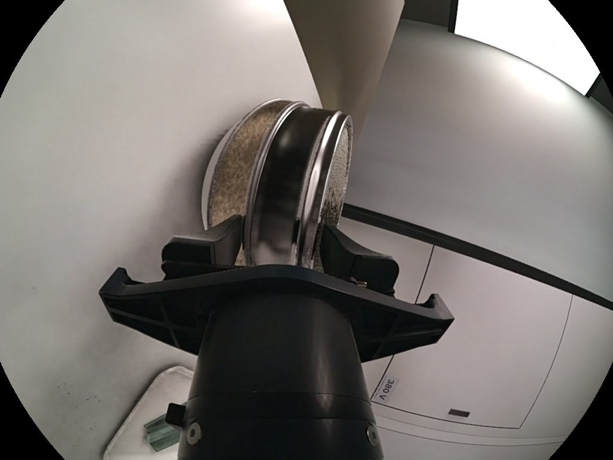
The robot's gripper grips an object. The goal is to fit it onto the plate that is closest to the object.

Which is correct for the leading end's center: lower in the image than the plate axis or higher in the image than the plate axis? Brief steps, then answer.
Leading end at (290, 201), plate at (279, 194)
Gap along the axis ≈ 21.0 mm
Pushed straight on, it lands at (274, 196)
Its miss has a component of 3.9 px toward the bottom of the picture
Scale that way ≈ 0.88 px/mm
Offset = 3.9 / 0.88 = 4.4 mm
Answer: Lower

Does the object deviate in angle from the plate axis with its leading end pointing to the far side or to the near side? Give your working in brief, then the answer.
If it were straight, the object would be seen about 64° from end-on
It's seen about 73° from end-on
Its rear end leans 73 - 64 = 9° to the far side, so its leading end points to the near side
Answer: Near side

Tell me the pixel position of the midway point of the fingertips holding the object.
(282, 232)

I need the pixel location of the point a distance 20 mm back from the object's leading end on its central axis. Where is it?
(308, 204)

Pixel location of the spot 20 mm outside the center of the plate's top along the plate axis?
(294, 198)

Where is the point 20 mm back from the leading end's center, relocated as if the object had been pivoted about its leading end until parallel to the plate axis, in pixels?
(307, 206)
